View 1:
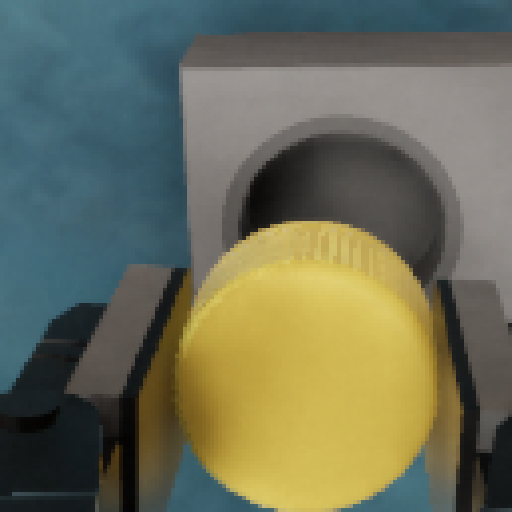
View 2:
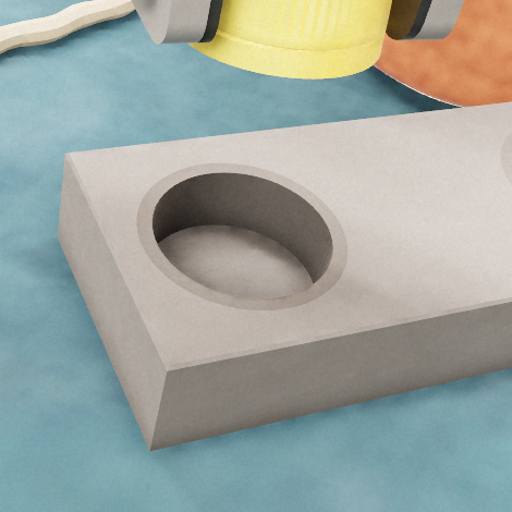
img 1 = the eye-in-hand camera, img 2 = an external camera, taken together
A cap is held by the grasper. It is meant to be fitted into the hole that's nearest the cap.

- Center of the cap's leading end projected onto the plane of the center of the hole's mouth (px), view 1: [325, 227]
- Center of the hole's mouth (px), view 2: [243, 232]
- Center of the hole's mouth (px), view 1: [342, 230]
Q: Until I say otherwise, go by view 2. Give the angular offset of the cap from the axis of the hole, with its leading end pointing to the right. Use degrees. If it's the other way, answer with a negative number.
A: +4
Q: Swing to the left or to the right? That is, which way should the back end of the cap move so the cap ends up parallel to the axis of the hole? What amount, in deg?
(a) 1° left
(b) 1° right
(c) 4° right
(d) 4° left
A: c
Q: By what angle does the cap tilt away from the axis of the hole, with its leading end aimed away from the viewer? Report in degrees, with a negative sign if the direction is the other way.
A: -9
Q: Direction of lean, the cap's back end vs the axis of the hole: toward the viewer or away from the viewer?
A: Away
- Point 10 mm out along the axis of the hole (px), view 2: [255, 185]
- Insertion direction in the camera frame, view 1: [0.02, -0.32, 0.95]
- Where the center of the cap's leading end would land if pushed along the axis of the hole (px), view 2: [229, 232]
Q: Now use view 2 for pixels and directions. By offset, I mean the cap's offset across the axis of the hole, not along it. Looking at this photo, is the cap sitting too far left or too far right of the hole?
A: It's sitting too far left.
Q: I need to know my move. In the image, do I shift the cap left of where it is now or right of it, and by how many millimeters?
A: Right of it, 2.3 mm
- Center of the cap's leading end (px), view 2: [277, 32]
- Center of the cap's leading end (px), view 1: [311, 339]
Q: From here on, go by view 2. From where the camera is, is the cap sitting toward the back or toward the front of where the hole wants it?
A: front
